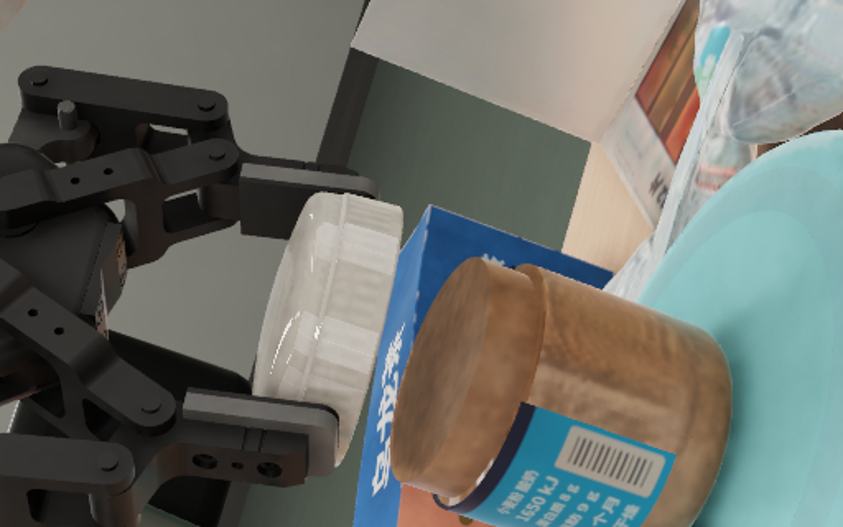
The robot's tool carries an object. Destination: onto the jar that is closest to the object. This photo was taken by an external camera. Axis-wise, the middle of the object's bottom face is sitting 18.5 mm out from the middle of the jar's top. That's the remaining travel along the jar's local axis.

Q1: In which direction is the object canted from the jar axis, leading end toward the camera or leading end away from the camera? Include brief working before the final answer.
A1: If it were straight, the object would be seen about 76° from end-on
It's seen about 85° from end-on
Its rear end leans 85 - 76 = 9° away from the camera, so its leading end points toward the camera
Answer: Toward

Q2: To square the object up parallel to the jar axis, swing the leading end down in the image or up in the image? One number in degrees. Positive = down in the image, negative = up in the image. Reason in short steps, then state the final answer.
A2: Leading end at [368, 336]
20 mm back along its center line: [294, 318]
If it were straight, that would be at [298, 311]
The difference has a component of 7.2 px down in the image
At about 3.85 px/mm, that's 7.2 / 3.85 = 1.9 mm
Its rear end leans asin(1.9 / 20) = 5° that way, so its leading end points up in the image
Answer: 5

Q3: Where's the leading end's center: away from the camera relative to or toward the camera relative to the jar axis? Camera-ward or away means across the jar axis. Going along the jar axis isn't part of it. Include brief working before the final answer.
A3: Leading end at [368, 336], jar at [438, 368]
Gap along the axis ≈ 18.5 mm
Pushed straight on, it lands at [433, 359]
Its miss has a component of 8.0 px away from the camera
Scale that way ≈ 1.07 px/mm
Offset = 8.0 / 1.07 = 7.5 mm
Answer: Away
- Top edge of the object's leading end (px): [401, 207]
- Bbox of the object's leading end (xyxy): [335, 207, 403, 467]
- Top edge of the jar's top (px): [477, 255]
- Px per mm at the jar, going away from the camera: 1.1
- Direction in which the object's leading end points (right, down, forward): [0.96, 0.24, 0.11]
